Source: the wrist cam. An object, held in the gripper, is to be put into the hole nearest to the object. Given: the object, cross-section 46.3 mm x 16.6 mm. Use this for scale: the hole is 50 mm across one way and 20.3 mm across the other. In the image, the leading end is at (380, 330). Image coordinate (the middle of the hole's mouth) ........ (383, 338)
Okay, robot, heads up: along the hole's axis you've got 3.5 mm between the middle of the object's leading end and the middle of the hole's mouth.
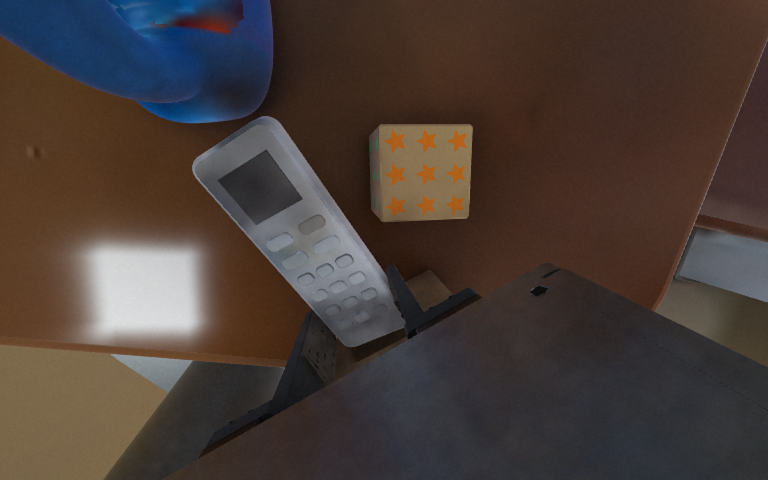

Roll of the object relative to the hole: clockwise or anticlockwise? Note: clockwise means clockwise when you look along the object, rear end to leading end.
clockwise
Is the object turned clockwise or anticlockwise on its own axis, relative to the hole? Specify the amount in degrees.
15° clockwise
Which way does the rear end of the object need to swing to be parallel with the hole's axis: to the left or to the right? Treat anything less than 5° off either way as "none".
right
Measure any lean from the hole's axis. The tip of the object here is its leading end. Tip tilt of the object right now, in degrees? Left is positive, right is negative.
-7°
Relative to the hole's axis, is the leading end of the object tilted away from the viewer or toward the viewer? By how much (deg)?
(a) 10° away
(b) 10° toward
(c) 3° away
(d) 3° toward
a
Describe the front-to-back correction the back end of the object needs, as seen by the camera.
Leaning away from the camera
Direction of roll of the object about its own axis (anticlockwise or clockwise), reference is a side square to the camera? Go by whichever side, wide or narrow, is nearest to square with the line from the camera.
clockwise
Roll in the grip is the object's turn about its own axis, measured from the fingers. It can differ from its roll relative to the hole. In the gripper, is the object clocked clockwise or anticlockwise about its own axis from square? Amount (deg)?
12° clockwise
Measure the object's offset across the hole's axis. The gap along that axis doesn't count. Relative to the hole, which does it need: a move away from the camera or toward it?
toward
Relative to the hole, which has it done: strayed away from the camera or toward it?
away
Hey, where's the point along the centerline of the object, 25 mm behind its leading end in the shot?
(359, 303)
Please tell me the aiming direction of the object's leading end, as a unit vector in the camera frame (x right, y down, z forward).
[0.48, 0.75, 0.45]
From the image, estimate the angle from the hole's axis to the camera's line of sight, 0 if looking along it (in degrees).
59
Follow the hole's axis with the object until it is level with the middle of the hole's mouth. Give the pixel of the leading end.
(382, 334)
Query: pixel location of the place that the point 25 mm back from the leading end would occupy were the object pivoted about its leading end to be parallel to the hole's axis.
(362, 297)
